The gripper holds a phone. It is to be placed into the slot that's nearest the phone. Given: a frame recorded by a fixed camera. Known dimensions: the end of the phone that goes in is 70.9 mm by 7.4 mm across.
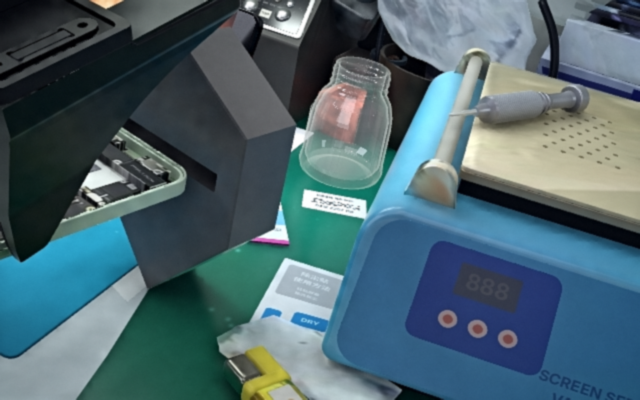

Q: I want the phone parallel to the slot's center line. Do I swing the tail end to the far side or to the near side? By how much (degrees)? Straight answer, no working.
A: 1° to the far side
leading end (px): [145, 149]
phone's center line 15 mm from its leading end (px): [119, 156]
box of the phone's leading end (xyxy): [105, 116, 188, 184]
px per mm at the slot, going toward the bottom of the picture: 2.1
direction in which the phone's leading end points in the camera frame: [0.61, -0.27, 0.74]
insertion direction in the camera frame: [0.63, -0.27, 0.73]
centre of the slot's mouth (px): [163, 149]
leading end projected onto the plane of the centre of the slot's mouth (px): [162, 144]
